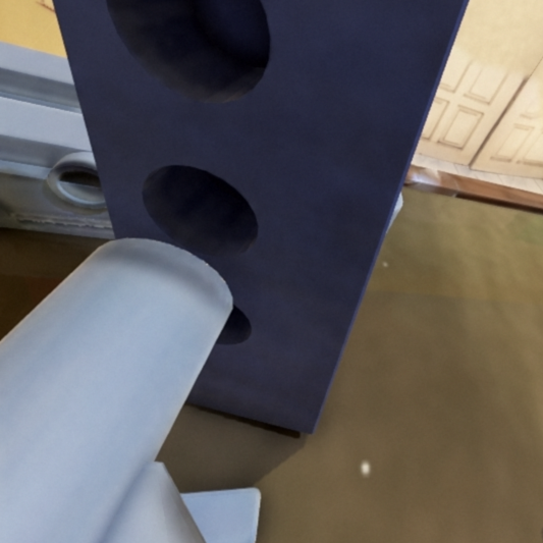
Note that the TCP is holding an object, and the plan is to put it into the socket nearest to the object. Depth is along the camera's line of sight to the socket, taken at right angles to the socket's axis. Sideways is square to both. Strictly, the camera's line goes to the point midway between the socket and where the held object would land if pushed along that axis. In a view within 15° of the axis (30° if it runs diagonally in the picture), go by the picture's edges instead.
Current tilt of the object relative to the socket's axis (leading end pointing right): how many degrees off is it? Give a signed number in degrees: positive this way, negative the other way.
-2.7
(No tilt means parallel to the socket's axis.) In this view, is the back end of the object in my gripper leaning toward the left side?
No
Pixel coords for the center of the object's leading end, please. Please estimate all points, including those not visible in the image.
(166,285)
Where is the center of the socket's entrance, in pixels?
(200,215)
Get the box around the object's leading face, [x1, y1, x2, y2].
[94, 235, 234, 325]
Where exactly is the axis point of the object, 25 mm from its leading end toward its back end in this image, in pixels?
(26,474)
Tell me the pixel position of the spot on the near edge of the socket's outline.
(227,182)
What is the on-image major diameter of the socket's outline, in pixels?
127 px
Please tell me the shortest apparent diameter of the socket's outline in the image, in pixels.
78 px
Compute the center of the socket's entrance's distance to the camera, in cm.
8.2 cm
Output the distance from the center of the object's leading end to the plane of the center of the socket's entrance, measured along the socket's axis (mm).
16.1 mm
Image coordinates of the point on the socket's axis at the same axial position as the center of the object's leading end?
(145,277)
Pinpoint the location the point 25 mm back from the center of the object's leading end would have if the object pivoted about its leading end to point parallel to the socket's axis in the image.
(14,472)
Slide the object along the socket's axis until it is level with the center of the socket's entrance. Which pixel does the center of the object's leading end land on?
(217,222)
